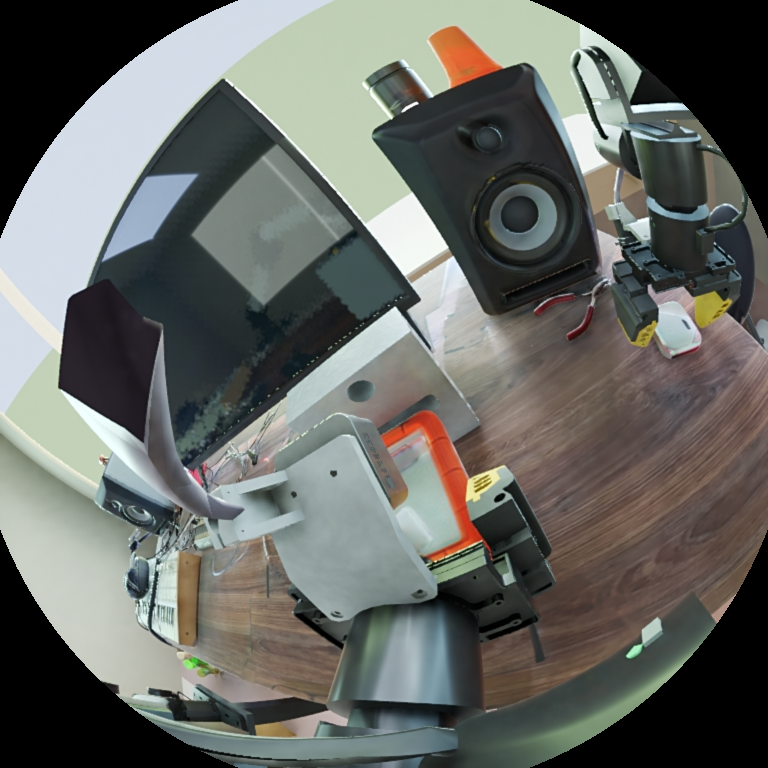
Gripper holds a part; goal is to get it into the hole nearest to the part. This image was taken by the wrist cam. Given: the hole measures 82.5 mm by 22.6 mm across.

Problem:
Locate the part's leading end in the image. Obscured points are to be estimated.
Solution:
[394, 434]
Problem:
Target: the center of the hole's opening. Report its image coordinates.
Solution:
[399, 423]
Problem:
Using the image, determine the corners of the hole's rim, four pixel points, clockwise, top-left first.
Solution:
[357, 441], [431, 392], [442, 405], [371, 451]
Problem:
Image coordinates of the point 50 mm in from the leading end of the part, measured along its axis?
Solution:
[410, 482]
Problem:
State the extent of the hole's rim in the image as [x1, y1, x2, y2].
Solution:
[357, 392, 442, 451]
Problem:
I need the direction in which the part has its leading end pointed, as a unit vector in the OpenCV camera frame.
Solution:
[-0.22, -0.63, 0.75]
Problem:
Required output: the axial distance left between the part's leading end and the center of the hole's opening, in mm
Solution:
14 mm
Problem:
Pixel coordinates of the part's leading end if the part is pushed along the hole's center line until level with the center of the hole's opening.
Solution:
[390, 422]
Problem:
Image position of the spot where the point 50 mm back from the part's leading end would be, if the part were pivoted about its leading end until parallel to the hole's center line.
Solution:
[410, 482]
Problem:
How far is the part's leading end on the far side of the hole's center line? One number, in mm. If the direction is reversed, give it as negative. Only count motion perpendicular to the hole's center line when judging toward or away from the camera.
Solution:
-6
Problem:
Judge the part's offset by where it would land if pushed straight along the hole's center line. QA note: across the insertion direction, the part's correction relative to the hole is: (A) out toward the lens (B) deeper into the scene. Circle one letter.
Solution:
B
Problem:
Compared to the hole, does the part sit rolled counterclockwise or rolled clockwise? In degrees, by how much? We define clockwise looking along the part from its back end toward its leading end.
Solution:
Clockwise, 1°
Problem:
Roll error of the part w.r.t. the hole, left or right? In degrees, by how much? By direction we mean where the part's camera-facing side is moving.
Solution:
Right, 1°
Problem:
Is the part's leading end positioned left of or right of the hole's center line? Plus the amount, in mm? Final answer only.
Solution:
Left, 7 mm
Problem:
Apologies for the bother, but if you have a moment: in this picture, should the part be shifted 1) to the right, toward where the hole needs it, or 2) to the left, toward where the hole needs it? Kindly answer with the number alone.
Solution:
1
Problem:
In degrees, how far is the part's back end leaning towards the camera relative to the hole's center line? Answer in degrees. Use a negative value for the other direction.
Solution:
0
